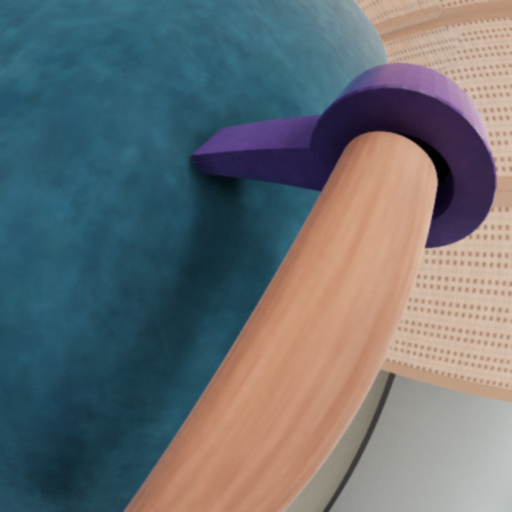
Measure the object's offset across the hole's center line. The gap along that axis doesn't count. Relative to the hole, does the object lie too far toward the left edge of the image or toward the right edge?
It lies too far toward the left edge.
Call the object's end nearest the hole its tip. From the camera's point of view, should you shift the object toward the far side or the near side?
The far side
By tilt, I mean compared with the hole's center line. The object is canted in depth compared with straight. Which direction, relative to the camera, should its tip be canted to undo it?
Away from the camera
